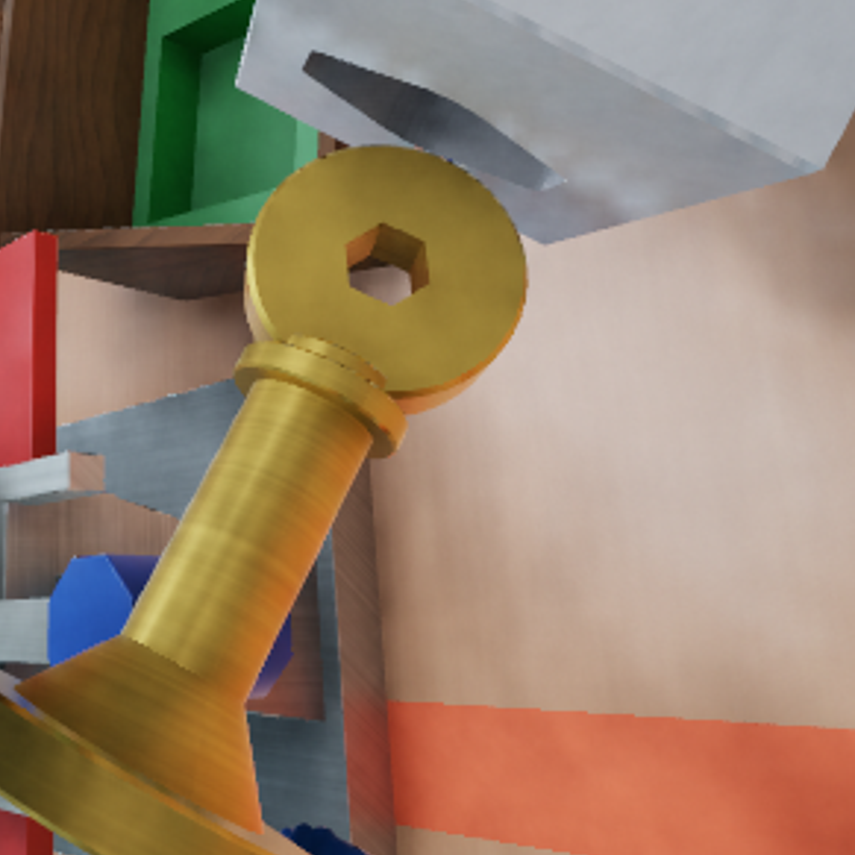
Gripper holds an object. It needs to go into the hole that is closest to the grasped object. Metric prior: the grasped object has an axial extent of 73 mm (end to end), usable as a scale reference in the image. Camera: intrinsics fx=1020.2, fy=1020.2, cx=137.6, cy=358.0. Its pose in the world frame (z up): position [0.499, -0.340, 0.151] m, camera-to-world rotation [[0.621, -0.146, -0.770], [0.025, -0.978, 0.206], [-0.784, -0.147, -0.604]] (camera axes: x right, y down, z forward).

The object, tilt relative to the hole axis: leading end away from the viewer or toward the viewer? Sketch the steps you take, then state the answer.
If it were straight, the object would be seen about 75° from end-on
It's seen about 58° from end-on
Its back end leans 75 - 58 = 17° toward the viewer, so its leading end points away from the viewer
So: away

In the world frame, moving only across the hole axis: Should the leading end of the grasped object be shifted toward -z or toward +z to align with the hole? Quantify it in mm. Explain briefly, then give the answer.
Move to the right ≈ -3.0 mm, along [0.60, -0.46, -0.66]
Move away from the viewer ≈ -0.6 mm, along [-0.67, 0.16, -0.72]
z: -3.0 × -0.66 + -0.6 × -0.72 = 2.4 mm
So: 2.4 mm +z

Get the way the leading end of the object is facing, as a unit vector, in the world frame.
[0.22, 0.88, -0.41]

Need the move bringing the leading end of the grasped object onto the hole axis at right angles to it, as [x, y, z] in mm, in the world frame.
[-1.4, 1.3, 2.4]

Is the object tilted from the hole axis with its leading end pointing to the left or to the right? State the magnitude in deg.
0°

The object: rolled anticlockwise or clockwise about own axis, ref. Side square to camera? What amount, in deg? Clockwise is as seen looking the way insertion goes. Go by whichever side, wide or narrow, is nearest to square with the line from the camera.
1° anticlockwise

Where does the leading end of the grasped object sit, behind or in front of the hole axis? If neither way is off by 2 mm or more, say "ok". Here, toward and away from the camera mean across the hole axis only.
ok

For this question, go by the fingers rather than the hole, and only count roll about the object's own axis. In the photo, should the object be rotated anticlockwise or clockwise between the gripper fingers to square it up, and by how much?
It should be rotated 30° clockwise between the fingers.

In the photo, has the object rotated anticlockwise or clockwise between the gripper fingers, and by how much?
It has rotated 30° anticlockwise between the fingers.

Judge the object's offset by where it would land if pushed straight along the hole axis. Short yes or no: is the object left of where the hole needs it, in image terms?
No

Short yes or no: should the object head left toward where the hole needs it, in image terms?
Yes
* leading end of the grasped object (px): [434, 173]
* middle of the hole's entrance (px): [428, 123]
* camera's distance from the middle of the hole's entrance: 11.7 cm
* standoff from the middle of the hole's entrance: 4.4 mm
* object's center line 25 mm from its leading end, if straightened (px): [326, 379]
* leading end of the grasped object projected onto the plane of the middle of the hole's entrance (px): [453, 136]
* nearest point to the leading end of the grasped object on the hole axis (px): [409, 160]
